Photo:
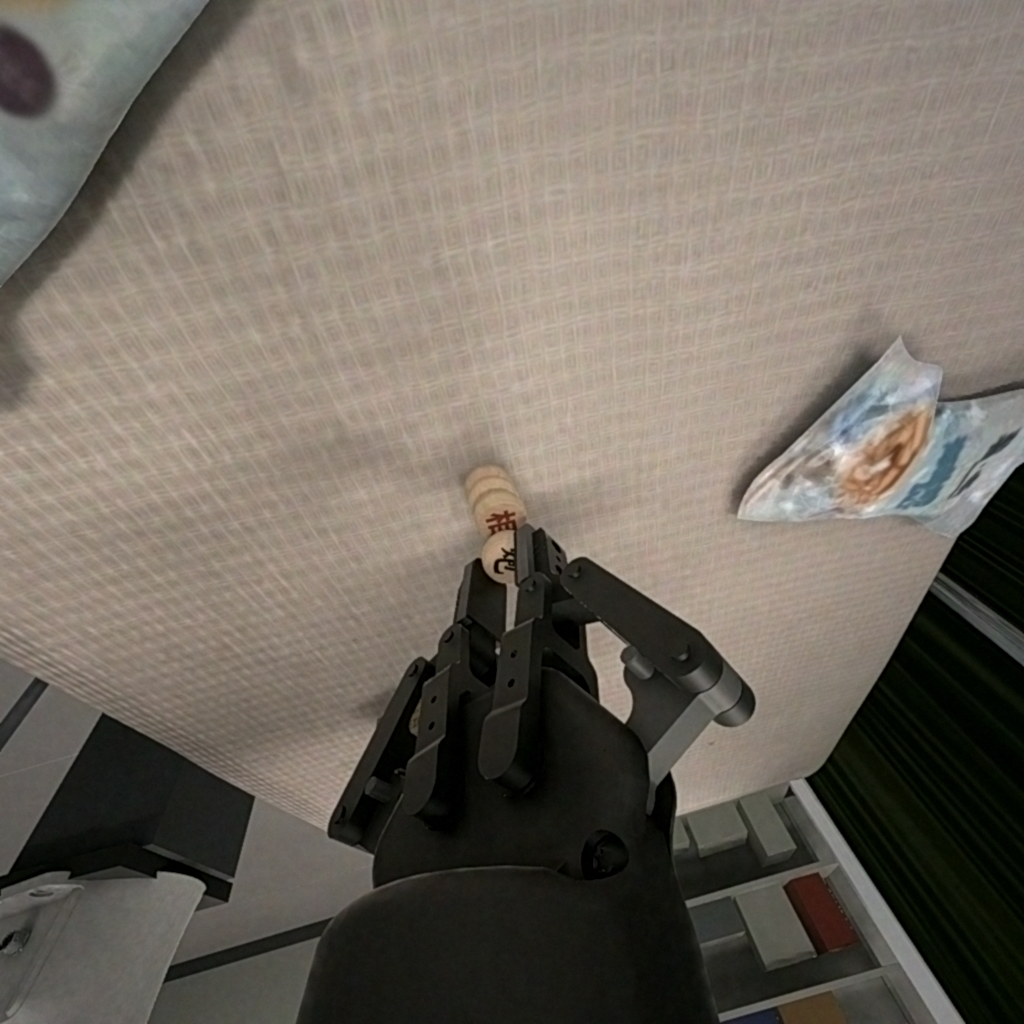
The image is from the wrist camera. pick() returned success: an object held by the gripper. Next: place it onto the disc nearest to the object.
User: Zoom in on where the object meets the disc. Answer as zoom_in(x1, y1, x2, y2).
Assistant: zoom_in(450, 470, 580, 600)
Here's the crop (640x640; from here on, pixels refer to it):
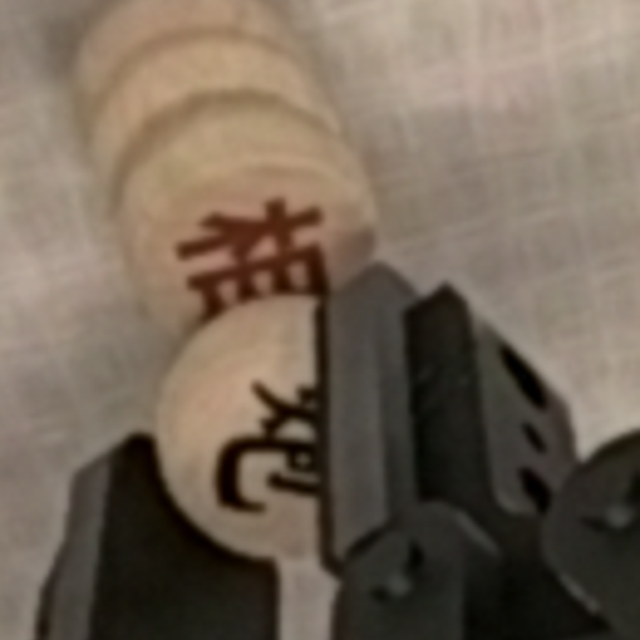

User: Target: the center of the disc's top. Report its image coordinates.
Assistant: [256, 261]

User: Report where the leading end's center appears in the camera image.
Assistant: [295, 397]

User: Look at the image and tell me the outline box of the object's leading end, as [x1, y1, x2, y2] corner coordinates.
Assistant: [172, 290, 419, 498]

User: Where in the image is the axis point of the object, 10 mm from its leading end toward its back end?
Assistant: [287, 457]

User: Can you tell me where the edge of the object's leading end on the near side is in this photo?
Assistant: [274, 290]

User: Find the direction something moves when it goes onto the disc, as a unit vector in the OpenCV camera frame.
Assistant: [-0.17, -0.60, 0.78]

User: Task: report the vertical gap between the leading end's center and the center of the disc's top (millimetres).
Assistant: 6.7

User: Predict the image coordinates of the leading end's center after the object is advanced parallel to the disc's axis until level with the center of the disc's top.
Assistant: [283, 350]

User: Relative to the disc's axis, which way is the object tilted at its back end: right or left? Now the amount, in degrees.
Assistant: 11.9 degrees left

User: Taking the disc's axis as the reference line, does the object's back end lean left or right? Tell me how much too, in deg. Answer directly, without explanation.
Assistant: 11.9 degrees left

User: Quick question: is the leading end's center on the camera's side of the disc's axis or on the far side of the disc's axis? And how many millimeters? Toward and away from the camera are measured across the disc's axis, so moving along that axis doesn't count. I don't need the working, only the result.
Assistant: 11.8 mm to the far side

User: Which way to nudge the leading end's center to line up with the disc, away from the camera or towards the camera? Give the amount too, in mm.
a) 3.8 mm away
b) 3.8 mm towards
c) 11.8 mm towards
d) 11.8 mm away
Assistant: c

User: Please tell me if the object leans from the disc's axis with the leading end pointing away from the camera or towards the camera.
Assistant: away

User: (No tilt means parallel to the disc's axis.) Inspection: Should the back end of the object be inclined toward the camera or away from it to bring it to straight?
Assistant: The back end should be inclined 12.5° away from the camera.

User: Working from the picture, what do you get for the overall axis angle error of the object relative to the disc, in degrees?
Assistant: 17.2
